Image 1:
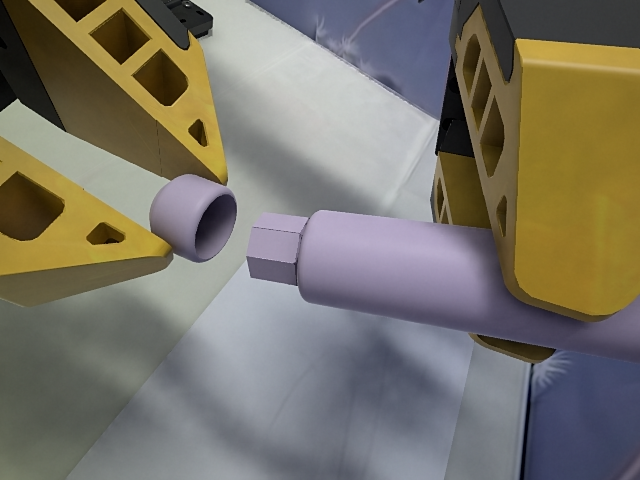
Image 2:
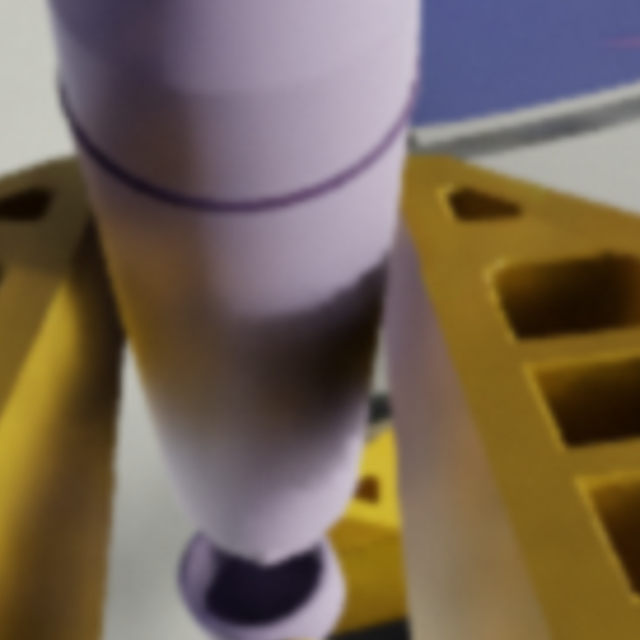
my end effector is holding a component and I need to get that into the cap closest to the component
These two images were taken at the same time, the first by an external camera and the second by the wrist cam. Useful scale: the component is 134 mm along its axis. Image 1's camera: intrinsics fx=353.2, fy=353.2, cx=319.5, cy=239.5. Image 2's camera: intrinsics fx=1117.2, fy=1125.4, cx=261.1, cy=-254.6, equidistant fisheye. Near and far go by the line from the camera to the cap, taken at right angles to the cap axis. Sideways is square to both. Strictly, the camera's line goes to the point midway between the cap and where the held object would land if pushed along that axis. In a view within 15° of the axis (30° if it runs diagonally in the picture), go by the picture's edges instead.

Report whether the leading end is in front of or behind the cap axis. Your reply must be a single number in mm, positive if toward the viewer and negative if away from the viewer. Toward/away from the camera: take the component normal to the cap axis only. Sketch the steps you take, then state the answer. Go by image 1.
Image 1: leading end at [262, 246], cap at [216, 226]
Image 2: leading end at [265, 503], cap at [253, 567]
Let g be the gap along the axis, d the offset away from image 1's camera, and s the offset downward in image 1
s ≈ 0.2 mm
In image 1 it looks 11.5 mm out along the axis: 0.89 g + 0.46 d = 11.5
In image 2 it looks 4.8 mm across the axis (right is positive): -1.0 d = 4.8
Solving: g = 15.4 mm, d = -4.8 mm
Answer: 4.8
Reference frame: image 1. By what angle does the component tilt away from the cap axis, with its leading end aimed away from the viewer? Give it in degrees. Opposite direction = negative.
4
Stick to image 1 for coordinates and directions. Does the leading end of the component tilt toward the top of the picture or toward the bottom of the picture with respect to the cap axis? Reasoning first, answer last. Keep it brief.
Leading end at [262, 246]
50 mm back along its center line: [485, 279]
If it were straight, that would be at [468, 331]
The difference has a component of 53.3 px toward the top of the picture
At about 4.77 px/mm, that's 53.3 / 4.77 = 11.2 mm
Its rear end leans asin(11.2 / 50) = 13° that way, so its leading end points toward the bottom of the picture
Answer: down
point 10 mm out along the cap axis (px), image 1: [249, 240]
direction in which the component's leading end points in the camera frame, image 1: [-0.96, -0.13, 0.25]
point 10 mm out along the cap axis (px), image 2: [239, 537]
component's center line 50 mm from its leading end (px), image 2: [255, 341]
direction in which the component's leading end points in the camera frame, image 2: [0.02, 0.83, 0.56]
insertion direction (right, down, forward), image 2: [0.18, 0.90, 0.40]
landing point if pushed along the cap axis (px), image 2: [285, 552]
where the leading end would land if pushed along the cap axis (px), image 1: [208, 224]
